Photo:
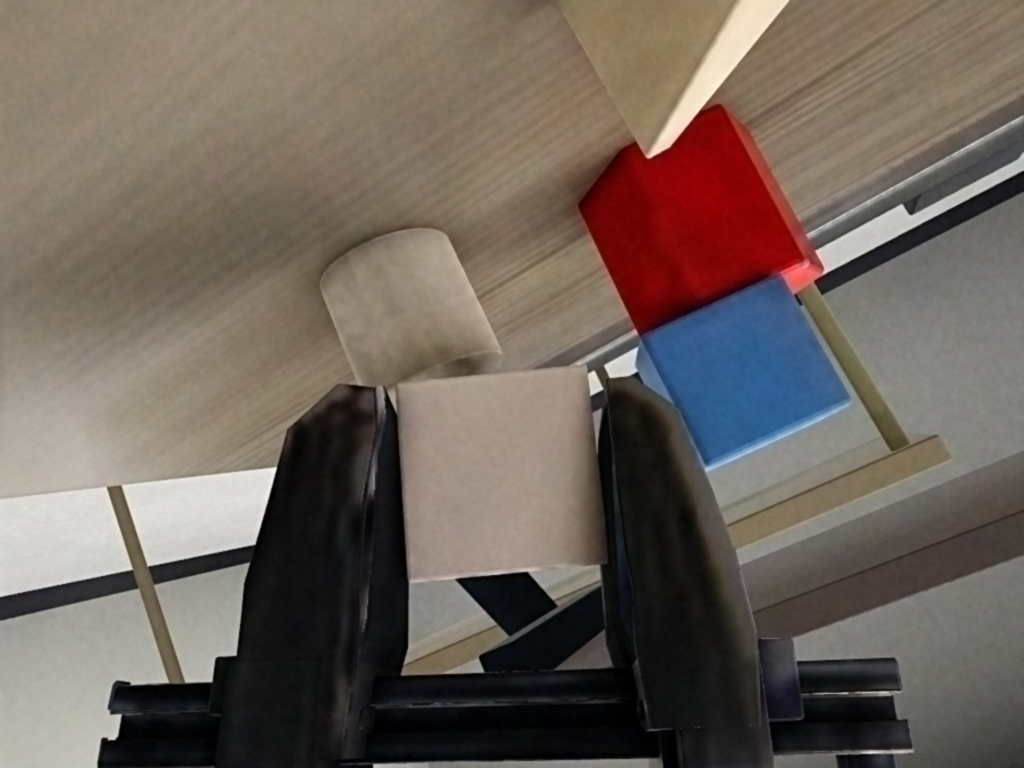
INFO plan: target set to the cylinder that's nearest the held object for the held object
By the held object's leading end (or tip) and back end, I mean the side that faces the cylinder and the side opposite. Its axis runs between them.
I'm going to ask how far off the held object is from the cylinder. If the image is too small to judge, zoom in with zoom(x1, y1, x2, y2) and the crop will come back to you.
zoom(330, 170, 800, 640)
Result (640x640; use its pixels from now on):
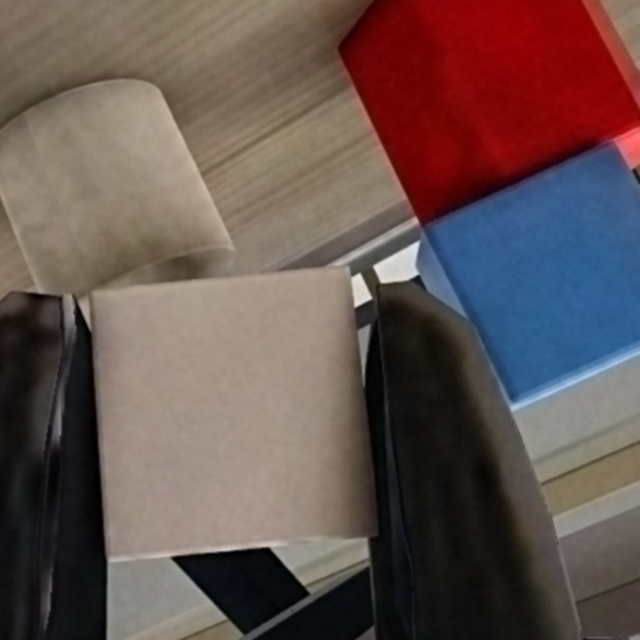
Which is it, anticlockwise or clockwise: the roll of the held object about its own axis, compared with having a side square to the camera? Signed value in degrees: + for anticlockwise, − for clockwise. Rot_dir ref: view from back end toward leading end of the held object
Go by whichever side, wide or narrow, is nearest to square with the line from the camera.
1
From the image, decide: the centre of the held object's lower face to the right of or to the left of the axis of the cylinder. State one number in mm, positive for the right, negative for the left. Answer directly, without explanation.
9.0
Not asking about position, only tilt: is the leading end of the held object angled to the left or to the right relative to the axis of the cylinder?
Right
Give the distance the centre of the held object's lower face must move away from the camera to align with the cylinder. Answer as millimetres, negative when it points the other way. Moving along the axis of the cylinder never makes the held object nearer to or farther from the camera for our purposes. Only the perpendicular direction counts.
15.3
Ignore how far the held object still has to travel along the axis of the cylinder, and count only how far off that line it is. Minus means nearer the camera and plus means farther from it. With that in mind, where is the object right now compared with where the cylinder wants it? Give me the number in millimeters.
-15.3 mm
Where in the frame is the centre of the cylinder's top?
[148, 294]
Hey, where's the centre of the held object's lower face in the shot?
[231, 329]
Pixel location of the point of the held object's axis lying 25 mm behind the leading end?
[248, 514]
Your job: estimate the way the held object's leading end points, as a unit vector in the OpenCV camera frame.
[-0.09, -0.97, 0.22]
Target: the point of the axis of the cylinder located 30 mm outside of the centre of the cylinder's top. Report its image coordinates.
[226, 475]
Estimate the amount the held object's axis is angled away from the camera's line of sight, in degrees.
79°
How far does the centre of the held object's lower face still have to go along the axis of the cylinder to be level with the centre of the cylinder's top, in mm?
13.2 mm
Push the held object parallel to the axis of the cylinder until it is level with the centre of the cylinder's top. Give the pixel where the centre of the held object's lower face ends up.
[193, 245]
